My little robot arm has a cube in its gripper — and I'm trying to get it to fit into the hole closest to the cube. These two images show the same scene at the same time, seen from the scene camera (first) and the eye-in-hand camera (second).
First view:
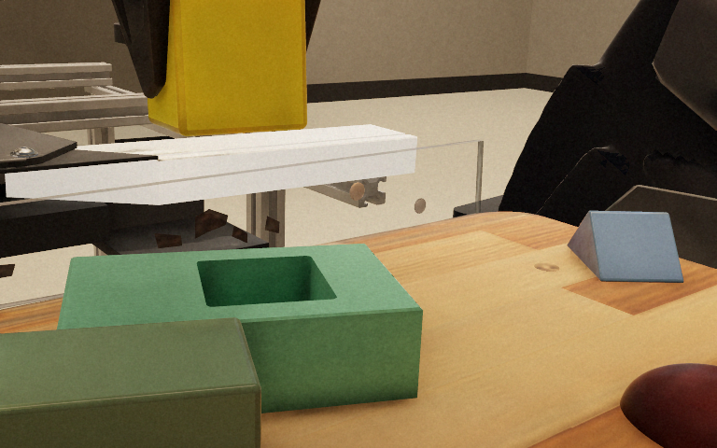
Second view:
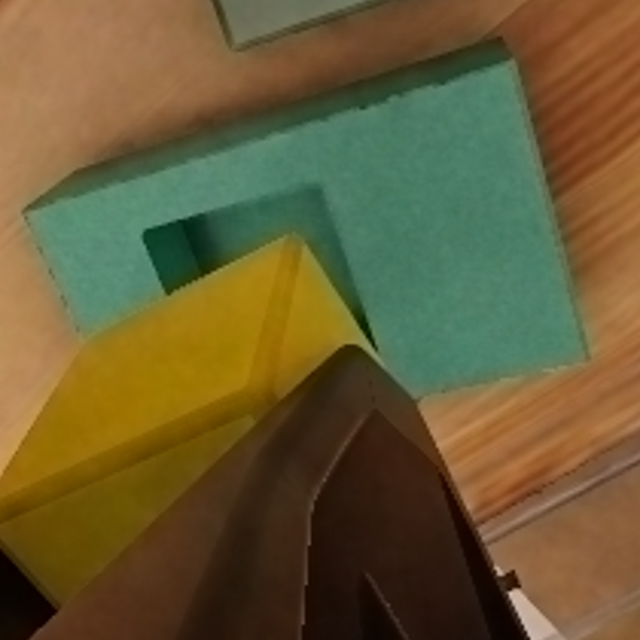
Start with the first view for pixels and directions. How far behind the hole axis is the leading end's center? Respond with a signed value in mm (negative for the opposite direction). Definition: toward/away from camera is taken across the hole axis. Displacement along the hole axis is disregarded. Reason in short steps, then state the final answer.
The first view: leading end at (225, 126), hole at (263, 279)
The second view: leading end at (259, 385), hole at (260, 295)
Let g be the gap along the axis, d the offset away from the first view's camera, and s the offset to the right in the first view
s ≈ -8.9 mm
In the first view it looks 34.7 mm out along the axis: 0.94 g + 0.35 d + 0.01 s = 34.7
In the second view it looks 9.4 mm out along the axis: 0.47 g + 0.74 d + 0.49 s = 9.4
Solving: g = 39.4 mm, d = -6.4 mm
Answer: -6.4
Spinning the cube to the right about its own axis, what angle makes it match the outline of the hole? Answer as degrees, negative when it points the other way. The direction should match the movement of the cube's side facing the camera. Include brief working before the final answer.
Across its leading end, its midline runs from (163, 130) to (284, 123)
Matched to the hole, that would run from (161, 128) to (287, 124)
So it's rolled about 12° to the right
Answer: -12
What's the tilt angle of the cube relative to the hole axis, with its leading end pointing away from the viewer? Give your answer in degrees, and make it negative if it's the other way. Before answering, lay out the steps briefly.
If it were straight, the cube would be seen about 80° from end-on
It's seen about 84° from end-on
Its back end leans 84 - 80 = 4° away from the viewer, so its leading end points toward the viewer
Answer: -4
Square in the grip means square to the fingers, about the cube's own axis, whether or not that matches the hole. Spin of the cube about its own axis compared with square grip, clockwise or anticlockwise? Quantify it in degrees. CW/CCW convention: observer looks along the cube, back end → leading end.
3 deg clockwise
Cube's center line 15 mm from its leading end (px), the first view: (222, 59)
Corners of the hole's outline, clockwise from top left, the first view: (196, 261), (310, 255), (338, 298), (206, 307)
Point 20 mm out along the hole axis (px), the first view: (263, 202)
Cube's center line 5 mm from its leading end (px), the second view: (252, 412)
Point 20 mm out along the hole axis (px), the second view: (234, 357)
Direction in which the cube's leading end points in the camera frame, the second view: [0.10, -0.41, 0.90]
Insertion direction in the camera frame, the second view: [0.15, -0.36, 0.92]
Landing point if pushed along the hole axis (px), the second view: (306, 252)
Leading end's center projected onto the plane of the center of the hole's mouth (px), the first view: (226, 288)
